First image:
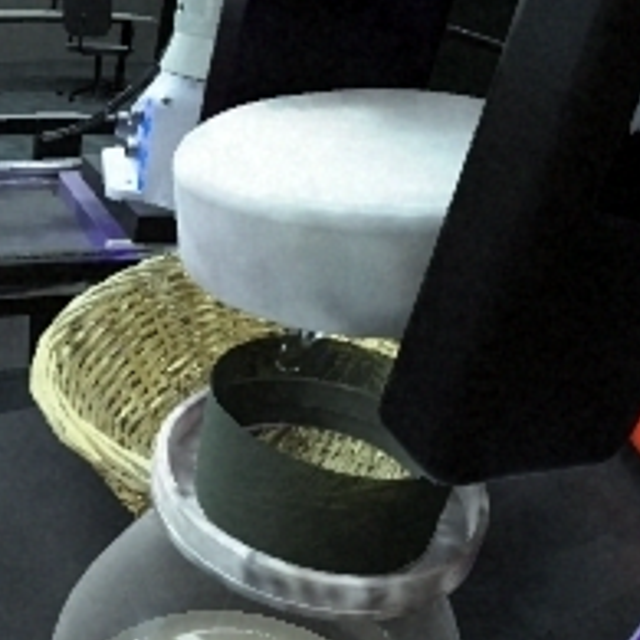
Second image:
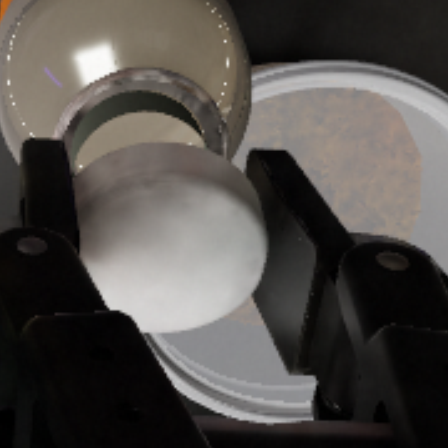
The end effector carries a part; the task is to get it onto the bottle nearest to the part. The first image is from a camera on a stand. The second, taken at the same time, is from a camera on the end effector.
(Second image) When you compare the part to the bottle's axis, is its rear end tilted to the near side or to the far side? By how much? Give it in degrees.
far side, 15°
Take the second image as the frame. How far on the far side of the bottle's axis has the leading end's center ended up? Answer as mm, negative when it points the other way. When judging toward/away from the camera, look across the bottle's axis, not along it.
+0.7
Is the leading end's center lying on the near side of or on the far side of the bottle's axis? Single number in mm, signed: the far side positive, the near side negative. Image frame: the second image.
+0.7
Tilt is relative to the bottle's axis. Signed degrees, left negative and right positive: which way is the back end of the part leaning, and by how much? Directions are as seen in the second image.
-5°
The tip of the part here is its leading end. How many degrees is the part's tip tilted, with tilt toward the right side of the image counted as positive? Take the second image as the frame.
5°
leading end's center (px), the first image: (390, 234)
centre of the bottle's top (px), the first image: (331, 461)
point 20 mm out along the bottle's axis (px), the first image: (385, 280)
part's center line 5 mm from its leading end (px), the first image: (392, 181)
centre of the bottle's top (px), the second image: (143, 162)
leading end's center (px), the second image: (156, 223)
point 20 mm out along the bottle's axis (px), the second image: (155, 208)
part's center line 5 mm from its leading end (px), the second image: (159, 244)
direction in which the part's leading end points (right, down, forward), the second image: [0.05, -0.61, 0.79]
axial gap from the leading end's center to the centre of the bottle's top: 24.3 mm
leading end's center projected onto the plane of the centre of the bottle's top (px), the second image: (142, 166)
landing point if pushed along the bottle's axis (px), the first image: (324, 461)
